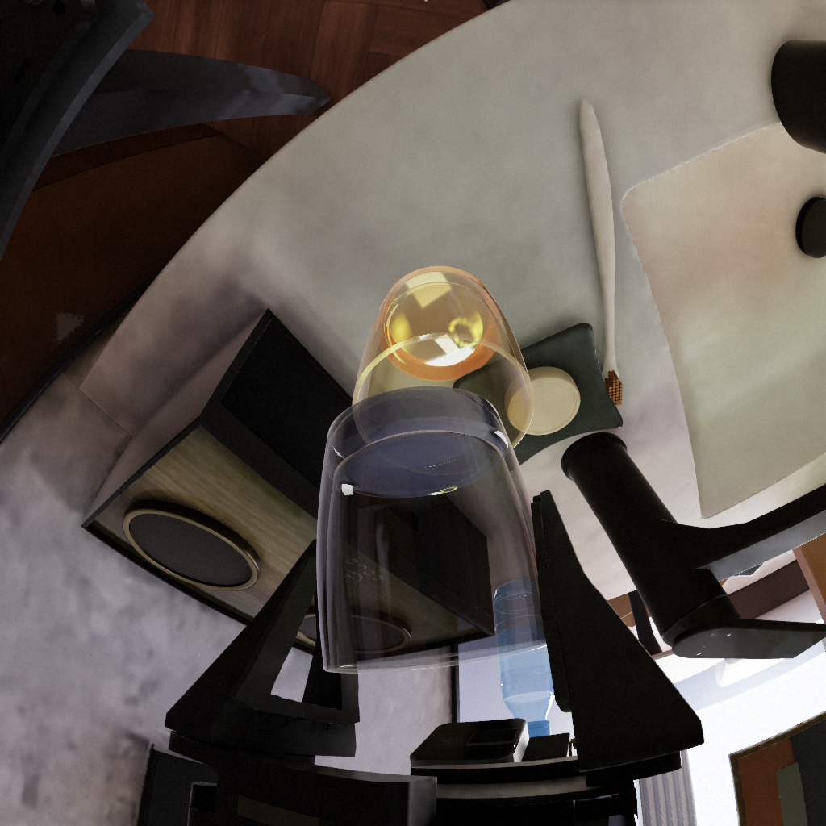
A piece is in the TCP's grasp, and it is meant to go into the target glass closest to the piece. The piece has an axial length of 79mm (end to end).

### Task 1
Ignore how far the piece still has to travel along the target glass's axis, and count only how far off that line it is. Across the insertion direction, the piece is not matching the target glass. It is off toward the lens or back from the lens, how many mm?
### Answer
Toward the lens, 2.5 mm.
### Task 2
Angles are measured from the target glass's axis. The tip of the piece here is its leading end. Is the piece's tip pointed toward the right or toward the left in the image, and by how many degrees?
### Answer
Toward the left, 7°
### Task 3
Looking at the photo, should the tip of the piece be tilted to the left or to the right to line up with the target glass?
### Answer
To the right.
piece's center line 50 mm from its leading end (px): (431, 570)
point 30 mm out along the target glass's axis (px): (446, 472)
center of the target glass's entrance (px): (443, 414)
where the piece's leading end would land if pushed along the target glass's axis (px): (414, 409)
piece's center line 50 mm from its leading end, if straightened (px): (409, 553)
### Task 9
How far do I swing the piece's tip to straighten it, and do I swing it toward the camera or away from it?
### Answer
18°, away from the camera
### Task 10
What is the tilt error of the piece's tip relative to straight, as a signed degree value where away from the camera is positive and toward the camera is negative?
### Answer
-18°
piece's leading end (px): (414, 433)
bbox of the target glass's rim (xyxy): [356, 339, 529, 472]
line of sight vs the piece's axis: 61°
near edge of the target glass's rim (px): (445, 338)
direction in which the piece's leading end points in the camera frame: [-0.11, -0.84, 0.52]
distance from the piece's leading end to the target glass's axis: 11.5 mm
